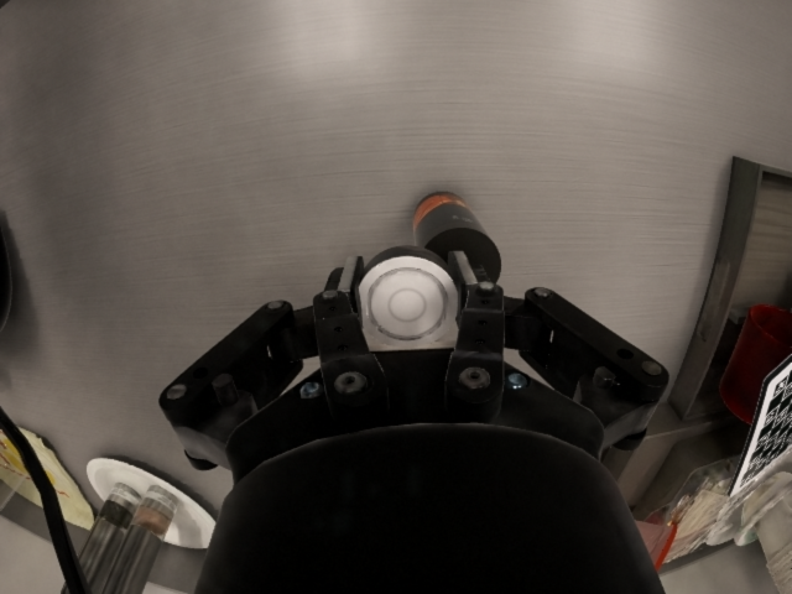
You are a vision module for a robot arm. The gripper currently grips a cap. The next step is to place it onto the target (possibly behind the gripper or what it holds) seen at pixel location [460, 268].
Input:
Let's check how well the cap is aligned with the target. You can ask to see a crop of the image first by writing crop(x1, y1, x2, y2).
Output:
crop(240, 60, 600, 420)
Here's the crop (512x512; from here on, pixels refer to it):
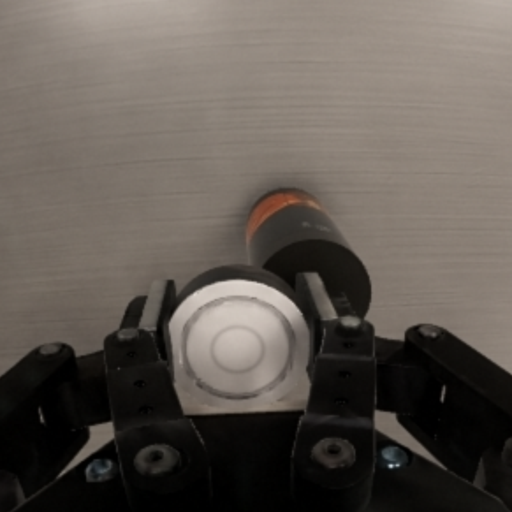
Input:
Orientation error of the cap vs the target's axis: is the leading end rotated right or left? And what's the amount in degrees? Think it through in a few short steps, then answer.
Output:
Leading end at [237, 329]
10 mm back along its center line: [237, 345]
If it were straight, that would be at [237, 345]
The difference has a component of 0.1 px left
At about 3.59 px/mm, that's 0.1 / 3.59 = 0.0 mm
Its rear end leans asin(0.0 / 10) = 0° that way
Final answer: 0 degrees
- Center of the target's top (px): [312, 297]
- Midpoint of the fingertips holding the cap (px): [235, 301]
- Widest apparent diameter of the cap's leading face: 137 px
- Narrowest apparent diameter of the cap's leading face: 123 px
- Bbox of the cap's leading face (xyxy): [168, 264, 305, 388]
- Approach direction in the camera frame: [0.01, -0.46, 0.89]
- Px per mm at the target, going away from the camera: 2.7
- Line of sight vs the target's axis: 24 degrees
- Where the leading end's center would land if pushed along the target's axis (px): [236, 299]
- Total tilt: 0 degrees
